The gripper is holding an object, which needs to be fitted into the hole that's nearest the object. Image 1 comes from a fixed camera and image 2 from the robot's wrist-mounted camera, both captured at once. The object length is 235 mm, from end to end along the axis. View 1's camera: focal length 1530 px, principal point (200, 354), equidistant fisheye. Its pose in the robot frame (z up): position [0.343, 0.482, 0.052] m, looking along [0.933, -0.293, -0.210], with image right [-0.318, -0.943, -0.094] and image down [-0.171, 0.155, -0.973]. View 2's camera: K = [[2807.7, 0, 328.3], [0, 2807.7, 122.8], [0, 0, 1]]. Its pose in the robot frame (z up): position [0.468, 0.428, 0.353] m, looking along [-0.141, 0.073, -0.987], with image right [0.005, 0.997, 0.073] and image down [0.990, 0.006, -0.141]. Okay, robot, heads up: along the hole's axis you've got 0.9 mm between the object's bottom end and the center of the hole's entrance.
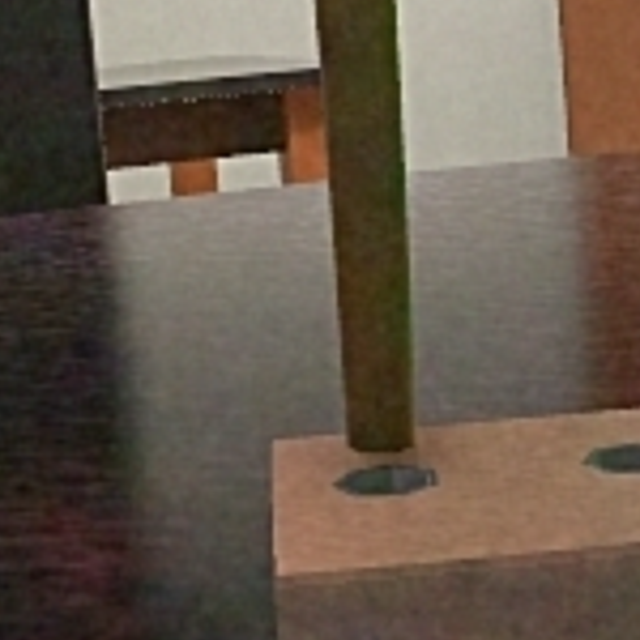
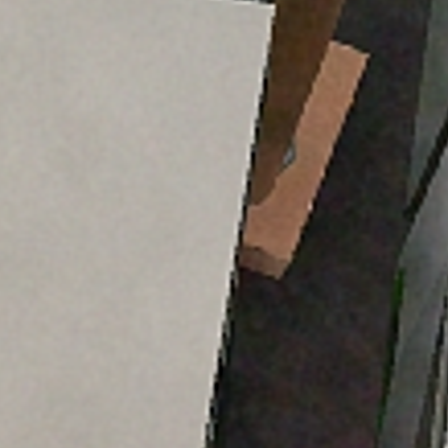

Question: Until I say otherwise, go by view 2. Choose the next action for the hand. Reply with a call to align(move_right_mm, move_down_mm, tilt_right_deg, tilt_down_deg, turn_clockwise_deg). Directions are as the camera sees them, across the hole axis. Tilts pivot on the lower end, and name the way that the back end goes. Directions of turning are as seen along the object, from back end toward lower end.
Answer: align(2.0, -4.7, 1, 0, 0)

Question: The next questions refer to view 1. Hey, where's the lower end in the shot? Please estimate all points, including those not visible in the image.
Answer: (382, 444)

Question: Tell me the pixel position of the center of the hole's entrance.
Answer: (386, 480)

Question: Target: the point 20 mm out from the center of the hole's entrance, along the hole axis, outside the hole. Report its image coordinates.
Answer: (362, 153)

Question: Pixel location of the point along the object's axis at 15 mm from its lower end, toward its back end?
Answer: (370, 211)

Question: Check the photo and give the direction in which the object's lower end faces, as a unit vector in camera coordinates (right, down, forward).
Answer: [0.08, 0.97, 0.21]

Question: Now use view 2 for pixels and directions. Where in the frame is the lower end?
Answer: (253, 186)

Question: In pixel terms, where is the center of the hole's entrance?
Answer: (269, 148)

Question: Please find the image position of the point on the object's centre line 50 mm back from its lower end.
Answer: (268, 124)

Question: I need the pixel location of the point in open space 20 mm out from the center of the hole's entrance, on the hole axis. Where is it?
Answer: (278, 124)

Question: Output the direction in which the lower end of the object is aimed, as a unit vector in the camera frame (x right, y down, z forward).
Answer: [-0.06, 0.15, 0.99]

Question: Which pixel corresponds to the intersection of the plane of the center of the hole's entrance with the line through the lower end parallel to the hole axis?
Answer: (252, 187)

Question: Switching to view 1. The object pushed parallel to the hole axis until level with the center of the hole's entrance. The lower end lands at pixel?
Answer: (383, 457)
